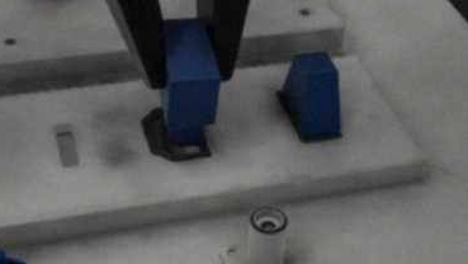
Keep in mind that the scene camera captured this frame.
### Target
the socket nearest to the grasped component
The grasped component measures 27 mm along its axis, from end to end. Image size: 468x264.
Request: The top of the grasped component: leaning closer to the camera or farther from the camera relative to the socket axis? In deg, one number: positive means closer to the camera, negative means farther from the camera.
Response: 10
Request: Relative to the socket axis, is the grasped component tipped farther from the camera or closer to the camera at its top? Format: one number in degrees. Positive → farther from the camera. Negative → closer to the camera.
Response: -10
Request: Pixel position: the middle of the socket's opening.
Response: (173, 132)
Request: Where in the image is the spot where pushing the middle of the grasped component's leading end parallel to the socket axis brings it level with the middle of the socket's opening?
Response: (180, 133)
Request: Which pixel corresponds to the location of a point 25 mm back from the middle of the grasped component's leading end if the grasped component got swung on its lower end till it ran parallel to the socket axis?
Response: (182, 41)
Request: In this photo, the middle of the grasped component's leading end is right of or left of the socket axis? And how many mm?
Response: Right, 1.8 mm
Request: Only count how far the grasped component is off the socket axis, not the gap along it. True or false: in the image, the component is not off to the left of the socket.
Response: True
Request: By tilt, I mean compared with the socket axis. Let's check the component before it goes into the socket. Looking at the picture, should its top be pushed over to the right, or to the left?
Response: Left
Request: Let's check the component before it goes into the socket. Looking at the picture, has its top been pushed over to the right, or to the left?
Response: Right
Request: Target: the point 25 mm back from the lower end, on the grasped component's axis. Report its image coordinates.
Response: (187, 53)
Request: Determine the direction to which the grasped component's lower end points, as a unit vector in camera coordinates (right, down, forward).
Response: [-0.15, 0.67, 0.73]
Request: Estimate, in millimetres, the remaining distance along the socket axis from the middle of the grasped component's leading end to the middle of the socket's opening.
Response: 3.5 mm
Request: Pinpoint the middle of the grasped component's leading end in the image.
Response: (181, 122)
